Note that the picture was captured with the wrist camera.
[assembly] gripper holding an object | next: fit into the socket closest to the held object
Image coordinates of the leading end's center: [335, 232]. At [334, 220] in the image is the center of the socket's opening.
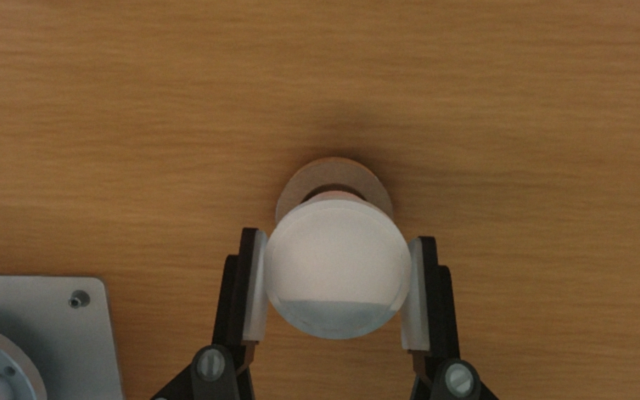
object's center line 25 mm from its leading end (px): [335, 249]
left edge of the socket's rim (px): [296, 222]
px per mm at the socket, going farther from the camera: 1.5
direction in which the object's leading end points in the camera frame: [0.04, -0.21, 0.98]
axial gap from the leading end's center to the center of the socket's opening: 34.5 mm
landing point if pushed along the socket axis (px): [334, 214]
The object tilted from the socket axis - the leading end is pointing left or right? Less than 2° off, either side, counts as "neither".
neither
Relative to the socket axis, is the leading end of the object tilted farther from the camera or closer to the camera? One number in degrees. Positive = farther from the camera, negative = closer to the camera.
1
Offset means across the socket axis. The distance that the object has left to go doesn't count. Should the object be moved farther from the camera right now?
Yes
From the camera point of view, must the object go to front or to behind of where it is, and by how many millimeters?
To behind, 4.4 mm
